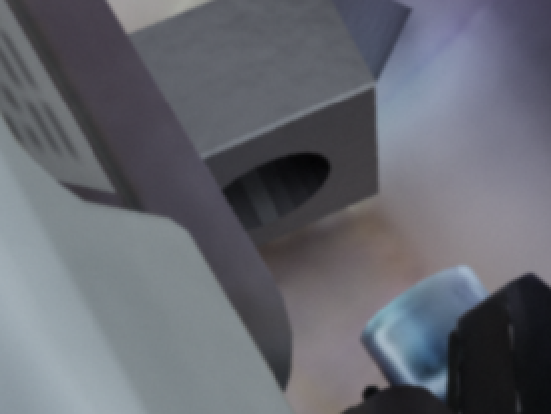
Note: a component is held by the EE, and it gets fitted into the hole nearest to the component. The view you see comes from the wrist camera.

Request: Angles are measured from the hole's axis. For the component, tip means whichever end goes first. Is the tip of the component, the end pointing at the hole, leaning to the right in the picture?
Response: No
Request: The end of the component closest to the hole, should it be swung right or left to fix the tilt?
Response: It should be swung right.
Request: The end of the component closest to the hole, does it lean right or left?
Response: It leans left.
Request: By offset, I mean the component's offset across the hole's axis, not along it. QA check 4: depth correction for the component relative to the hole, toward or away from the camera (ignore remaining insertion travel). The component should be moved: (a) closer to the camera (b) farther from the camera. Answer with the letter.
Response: b
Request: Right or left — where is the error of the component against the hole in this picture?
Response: Right
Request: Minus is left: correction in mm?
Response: -10.8 mm
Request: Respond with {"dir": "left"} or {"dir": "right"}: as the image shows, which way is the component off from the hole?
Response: {"dir": "right"}
